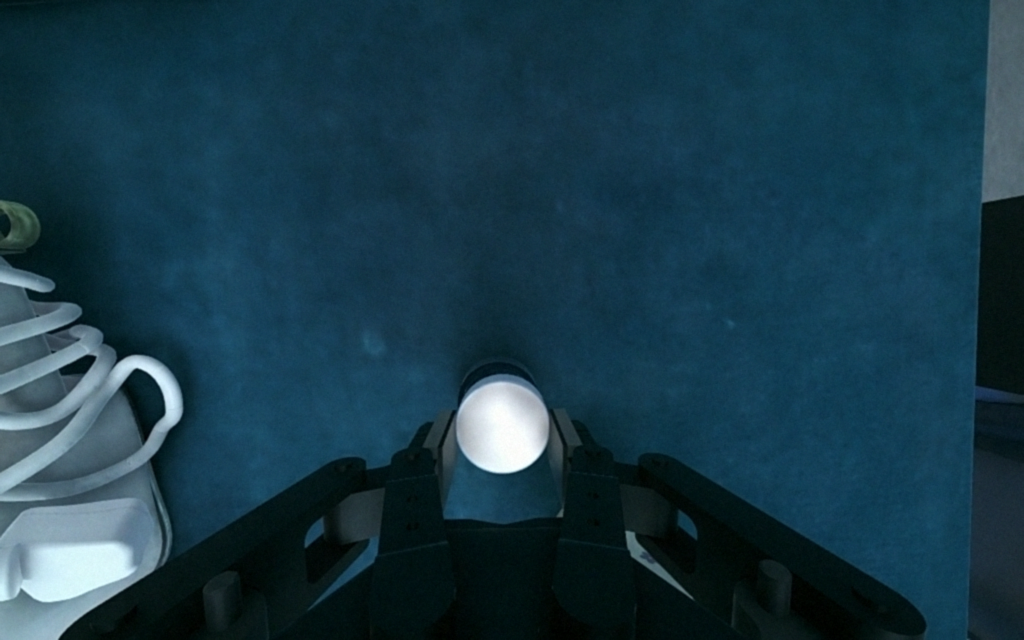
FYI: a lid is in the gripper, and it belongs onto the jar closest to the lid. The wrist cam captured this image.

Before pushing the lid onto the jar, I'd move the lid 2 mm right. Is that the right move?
Not yet. That move goes the wrong way. Move the lid 2 mm left. Then push it straight on.
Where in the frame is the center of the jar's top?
(498, 410)
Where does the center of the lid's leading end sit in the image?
(502, 417)
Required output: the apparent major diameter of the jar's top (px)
76 px
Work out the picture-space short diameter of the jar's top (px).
73 px
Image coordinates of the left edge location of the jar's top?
(460, 411)
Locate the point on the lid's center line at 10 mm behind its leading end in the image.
(502, 426)
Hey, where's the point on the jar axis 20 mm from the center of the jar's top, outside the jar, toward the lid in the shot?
(498, 426)
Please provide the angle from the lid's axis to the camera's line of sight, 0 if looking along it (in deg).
20 degrees
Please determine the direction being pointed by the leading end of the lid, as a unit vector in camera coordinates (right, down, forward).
[-0.02, -0.08, 1.00]
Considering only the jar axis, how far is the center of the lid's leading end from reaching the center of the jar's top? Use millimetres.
9 mm
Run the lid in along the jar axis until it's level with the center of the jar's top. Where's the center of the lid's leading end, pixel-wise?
(502, 411)
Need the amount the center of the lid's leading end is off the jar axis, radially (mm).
2 mm
